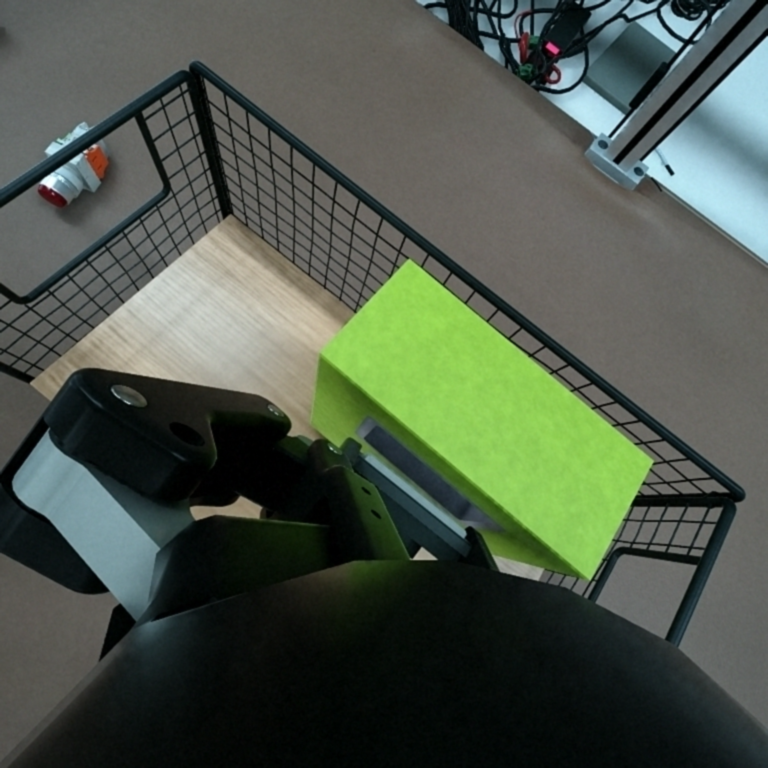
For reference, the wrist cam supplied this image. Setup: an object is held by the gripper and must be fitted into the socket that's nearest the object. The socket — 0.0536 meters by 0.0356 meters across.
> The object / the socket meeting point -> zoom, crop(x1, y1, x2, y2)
crop(280, 370, 560, 650)
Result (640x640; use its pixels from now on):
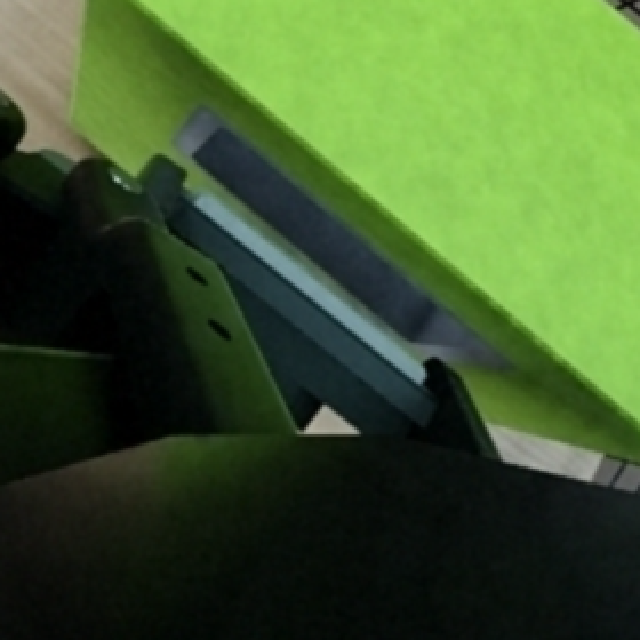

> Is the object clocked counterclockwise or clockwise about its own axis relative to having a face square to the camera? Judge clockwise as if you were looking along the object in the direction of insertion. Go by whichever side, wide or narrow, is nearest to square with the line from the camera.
Clockwise

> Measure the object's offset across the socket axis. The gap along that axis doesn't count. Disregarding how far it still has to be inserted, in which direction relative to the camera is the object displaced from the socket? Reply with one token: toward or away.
toward

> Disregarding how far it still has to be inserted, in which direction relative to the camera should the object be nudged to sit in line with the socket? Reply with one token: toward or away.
away

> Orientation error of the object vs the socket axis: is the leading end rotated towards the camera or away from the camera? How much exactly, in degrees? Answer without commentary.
Towards, 12°

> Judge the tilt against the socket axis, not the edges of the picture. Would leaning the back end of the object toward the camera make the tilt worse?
No

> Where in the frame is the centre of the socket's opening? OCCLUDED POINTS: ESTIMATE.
(324, 244)

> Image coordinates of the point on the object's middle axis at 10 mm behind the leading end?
(268, 317)

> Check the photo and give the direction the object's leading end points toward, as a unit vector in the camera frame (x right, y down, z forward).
[0.62, -0.77, 0.12]

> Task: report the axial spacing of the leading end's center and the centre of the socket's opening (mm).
6 mm

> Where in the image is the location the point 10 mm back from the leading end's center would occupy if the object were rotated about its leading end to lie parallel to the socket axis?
(268, 318)

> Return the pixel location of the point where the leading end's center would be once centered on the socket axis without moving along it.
(303, 272)

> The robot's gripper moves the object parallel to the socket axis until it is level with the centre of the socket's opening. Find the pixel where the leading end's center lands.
(327, 239)
